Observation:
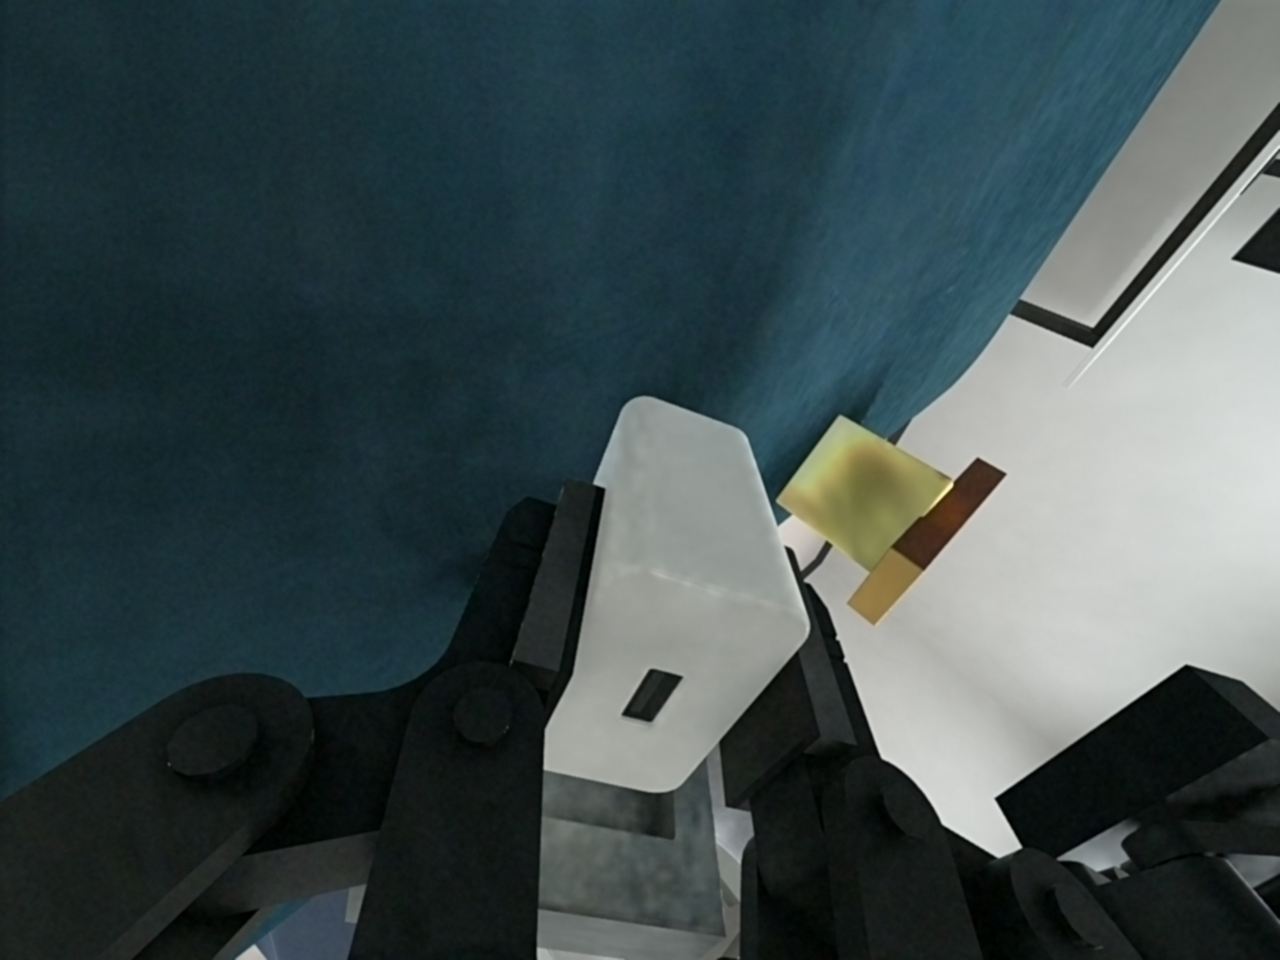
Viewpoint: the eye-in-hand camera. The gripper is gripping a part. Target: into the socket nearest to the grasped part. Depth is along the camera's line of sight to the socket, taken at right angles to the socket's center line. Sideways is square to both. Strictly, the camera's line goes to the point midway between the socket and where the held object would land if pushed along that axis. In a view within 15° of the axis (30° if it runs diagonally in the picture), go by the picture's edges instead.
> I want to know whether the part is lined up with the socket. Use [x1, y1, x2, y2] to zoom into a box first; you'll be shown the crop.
[270, 220, 970, 920]
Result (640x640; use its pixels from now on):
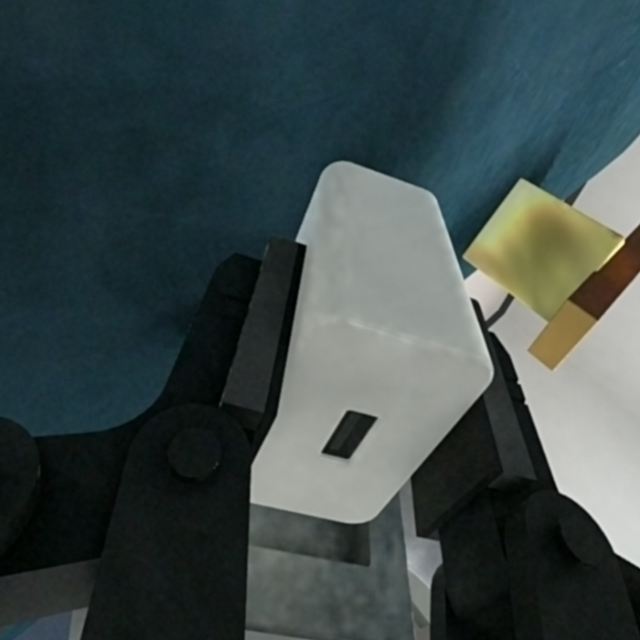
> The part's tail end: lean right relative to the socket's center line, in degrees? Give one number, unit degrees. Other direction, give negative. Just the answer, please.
1
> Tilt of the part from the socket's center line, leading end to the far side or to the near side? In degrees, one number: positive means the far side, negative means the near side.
1
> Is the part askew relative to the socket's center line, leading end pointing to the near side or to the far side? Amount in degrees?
far side, 1°
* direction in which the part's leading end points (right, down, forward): [-0.35, 0.78, 0.52]
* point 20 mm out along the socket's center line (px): (335, 394)
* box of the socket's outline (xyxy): [229, 351, 371, 567]
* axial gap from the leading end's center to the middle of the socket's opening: 19.2 mm
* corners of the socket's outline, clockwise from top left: (266, 351), (362, 376), (371, 567), (229, 541)
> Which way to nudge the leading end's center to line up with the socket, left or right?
right
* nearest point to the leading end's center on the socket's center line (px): (334, 396)
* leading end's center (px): (308, 402)
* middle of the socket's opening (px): (309, 441)
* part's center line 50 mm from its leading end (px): (398, 235)
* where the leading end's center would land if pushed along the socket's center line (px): (285, 448)
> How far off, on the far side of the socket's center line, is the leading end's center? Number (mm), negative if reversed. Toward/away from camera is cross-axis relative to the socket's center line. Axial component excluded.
-5.5
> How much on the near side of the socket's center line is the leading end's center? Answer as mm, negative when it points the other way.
5.5
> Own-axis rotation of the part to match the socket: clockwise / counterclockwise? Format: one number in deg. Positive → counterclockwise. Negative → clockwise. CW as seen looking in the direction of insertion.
0
